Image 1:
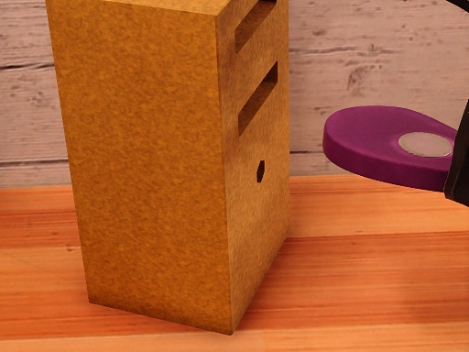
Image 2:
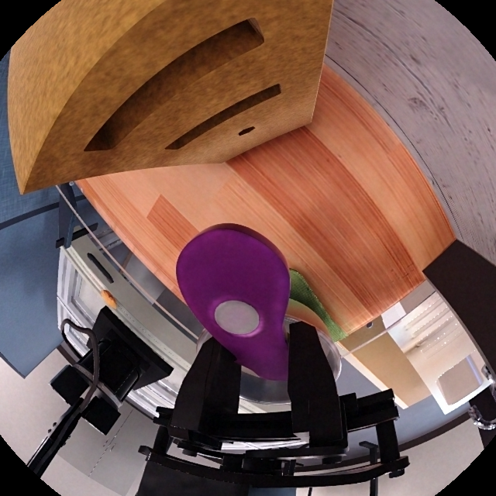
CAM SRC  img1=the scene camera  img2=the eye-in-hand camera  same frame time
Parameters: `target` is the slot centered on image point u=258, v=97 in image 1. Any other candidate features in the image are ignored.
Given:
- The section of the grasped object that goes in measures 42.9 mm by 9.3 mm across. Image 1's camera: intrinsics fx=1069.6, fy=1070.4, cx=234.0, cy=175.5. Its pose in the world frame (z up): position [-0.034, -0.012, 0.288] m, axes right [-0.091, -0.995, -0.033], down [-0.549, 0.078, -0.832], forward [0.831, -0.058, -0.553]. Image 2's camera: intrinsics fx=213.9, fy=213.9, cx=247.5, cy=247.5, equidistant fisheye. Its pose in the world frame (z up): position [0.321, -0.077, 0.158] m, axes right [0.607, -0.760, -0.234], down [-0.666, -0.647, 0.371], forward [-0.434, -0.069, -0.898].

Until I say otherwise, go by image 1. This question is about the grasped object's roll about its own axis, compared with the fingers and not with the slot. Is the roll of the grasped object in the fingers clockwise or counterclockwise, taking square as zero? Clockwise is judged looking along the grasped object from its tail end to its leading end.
clockwise
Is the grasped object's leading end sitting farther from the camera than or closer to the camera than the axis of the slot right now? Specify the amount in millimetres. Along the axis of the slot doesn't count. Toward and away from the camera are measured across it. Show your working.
Image 1: leading end at (325, 128), slot at (258, 97)
Image 2: leading end at (205, 229), slot at (220, 117)
Let g be the gap along the axis, d the offset away from image 1's camera, and s the offset downward in image 1
s ≈ 7.2 mm
In image 1 it looks 25.0 mm out along the axis: 0.95 g + 0.3 d = 25.0
In image 2 it looks -21.1 mm across the axis (right is positive): 0.95 d - 0.31 s = -21.1
Solving: g = 32.6 mm, d = -19.9 mm
Answer: closer, 19.9 mm
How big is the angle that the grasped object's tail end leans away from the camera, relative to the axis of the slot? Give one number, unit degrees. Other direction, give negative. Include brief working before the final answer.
Leading end at (325, 128)
30 mm back along its center line: (408, 146)
If it were straight, that would be at (409, 142)
The difference has a component of 0.1 px closer to the camera
At about 0.49 px/mm, that's 0.1 / 0.49 = 0.2 mm
Its tail end leans asin(0.2 / 30) = 0° that way
Answer: 0
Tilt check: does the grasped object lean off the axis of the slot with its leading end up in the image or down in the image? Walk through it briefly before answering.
Leading end at (325, 128)
30 mm back along its center line: (408, 146)
If it were straight, that would be at (409, 142)
The difference has a component of 4.0 px down in the image
At about 2.92 px/mm, that's 4.0 / 2.92 = 1.4 mm
Its tail end leans asin(1.4 / 30) = 3° that way, so its leading end points up in the image
Answer: up
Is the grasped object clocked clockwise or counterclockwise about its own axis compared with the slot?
clockwise
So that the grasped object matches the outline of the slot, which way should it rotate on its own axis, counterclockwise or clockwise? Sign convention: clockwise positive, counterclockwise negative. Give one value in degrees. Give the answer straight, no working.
-6
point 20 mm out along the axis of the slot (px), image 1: (309, 105)
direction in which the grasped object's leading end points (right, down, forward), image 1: [-0.92, -0.22, 0.32]
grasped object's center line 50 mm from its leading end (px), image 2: (260, 333)
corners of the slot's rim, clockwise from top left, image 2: (162, 149), (279, 82), (282, 93), (178, 149)
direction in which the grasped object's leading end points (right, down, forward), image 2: [-0.40, -0.87, -0.30]
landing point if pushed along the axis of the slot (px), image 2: (166, 147)
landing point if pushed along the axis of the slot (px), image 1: (239, 114)
